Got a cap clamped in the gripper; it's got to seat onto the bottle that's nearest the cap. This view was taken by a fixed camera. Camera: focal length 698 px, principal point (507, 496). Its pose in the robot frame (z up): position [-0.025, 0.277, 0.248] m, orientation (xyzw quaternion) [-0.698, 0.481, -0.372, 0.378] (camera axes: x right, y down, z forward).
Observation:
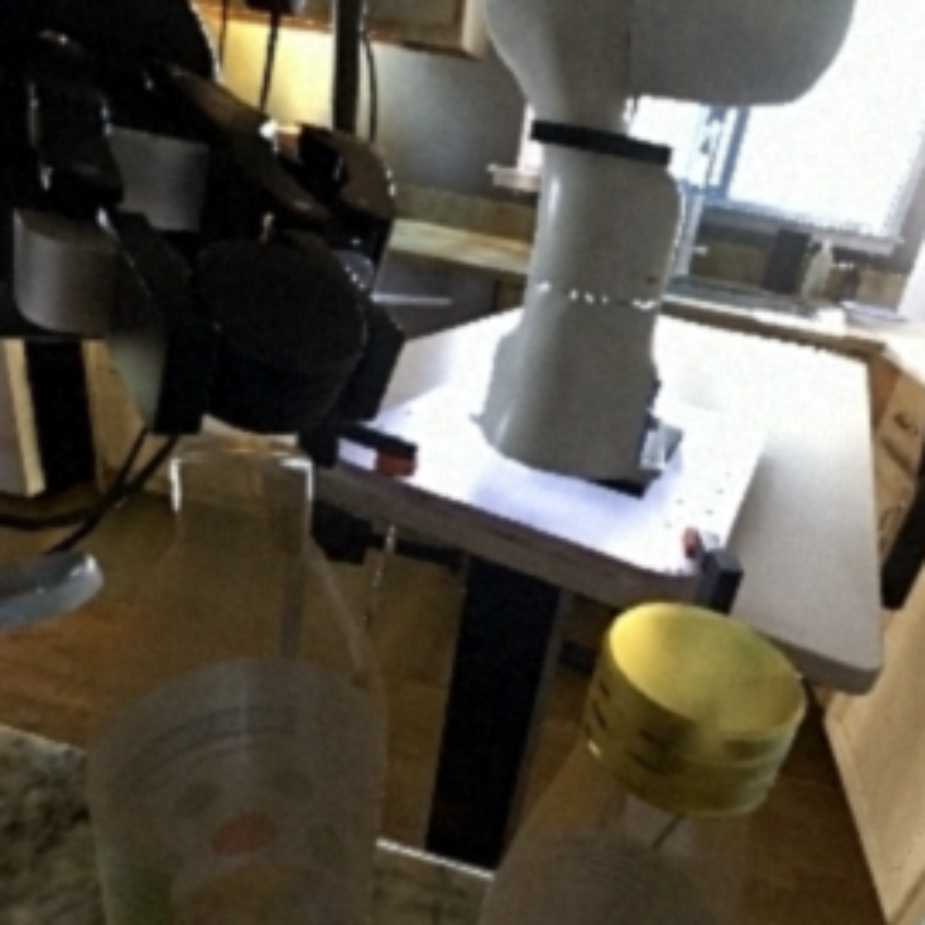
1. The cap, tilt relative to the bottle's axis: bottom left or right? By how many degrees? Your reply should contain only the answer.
15.4 degrees left

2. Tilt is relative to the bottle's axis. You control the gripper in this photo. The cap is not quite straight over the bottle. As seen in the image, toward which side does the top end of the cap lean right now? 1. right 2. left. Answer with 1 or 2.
1

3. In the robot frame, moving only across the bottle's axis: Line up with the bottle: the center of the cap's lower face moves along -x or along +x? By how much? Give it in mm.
1.8 mm -x

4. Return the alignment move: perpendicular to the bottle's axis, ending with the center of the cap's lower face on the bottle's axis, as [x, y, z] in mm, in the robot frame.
[-1.8, 1.0, 0.0]

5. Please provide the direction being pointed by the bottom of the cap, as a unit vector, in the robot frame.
[0.24, 0.48, -0.84]

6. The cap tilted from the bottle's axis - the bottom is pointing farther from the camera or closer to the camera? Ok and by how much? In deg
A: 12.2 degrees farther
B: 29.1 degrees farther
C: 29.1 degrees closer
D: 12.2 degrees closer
B

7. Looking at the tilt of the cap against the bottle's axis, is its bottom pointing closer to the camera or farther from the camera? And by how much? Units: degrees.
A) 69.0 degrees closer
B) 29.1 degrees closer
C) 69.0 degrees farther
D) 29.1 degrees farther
D
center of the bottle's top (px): (244, 461)
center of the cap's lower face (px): (254, 371)
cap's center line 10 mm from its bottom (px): (270, 333)
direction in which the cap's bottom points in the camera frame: [-0.53, 0.53, 0.67]
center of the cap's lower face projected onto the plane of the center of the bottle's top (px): (254, 459)
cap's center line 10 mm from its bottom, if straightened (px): (254, 316)
